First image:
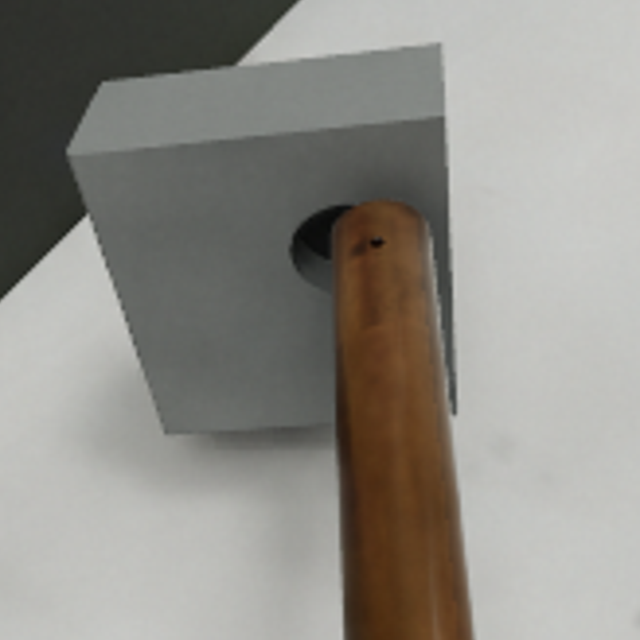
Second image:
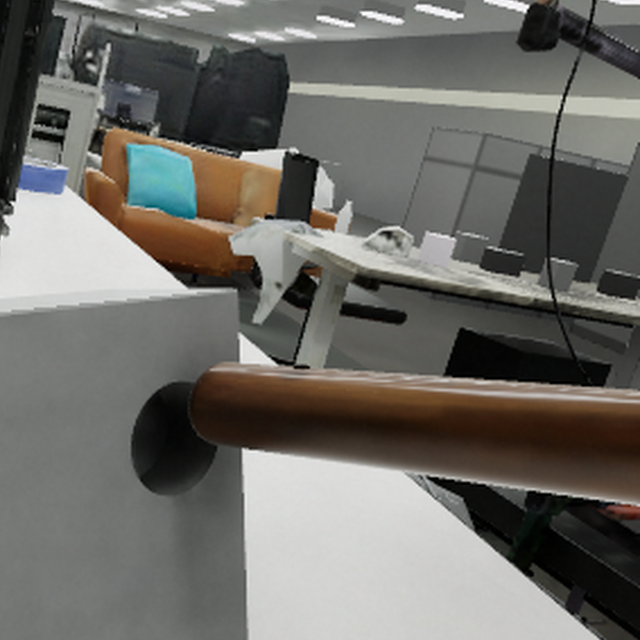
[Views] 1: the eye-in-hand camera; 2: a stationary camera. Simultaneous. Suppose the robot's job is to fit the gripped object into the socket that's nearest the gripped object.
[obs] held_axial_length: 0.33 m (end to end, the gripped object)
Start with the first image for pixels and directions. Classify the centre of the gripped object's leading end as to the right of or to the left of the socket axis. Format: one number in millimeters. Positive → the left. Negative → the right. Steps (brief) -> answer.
Leading end at [379, 229], socket at [351, 252]
Gap along the axis ≈ 2.3 mm
Pushed straight in, it lands at [380, 222]
Its miss has a component of 26.9 px to the right
Scale that way ≈ 5.82 px/mm
Offset = 26.9 / 5.82 = 4.6 mm
Answer: -4.6
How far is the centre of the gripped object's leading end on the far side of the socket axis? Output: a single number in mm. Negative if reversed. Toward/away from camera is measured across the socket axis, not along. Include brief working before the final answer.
The first image: leading end at [379, 229], socket at [351, 252]
The second image: leading end at [210, 401], socket at [177, 438]
Let g be the gap along the axis, d the offset away from the first image's camera, and s the offset to the right in the first image
s ≈ 4.6 mm
In the first image it looks -4.0 mm out along the axis: 0.5 g + 0.86 d - 0.02 s = -4.0
In the second image it looks 4.2 mm out along the axis: 0.79 g + 0.08 d + 0.61 s = 4.2
Solving: g = 2.4 mm, d = -5.9 mm
Answer: -5.9
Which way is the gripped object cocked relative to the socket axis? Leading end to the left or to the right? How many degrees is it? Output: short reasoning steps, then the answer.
Leading end at [379, 229]
50 mm back along its center line: [393, 421]
If it were straight, that would be at [371, 422]
The difference has a component of 21.3 px to the right
At about 7.51 px/mm, that's 21.3 / 7.51 = 2.8 mm
Its rear end leans asin(2.8 / 50) = 3° that way, so its leading end points to the left
Answer: left, 3 deg
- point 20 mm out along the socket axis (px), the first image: [346, 318]
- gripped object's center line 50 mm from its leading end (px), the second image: [584, 442]
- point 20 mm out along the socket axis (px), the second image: [294, 457]
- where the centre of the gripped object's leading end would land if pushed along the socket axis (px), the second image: [198, 400]
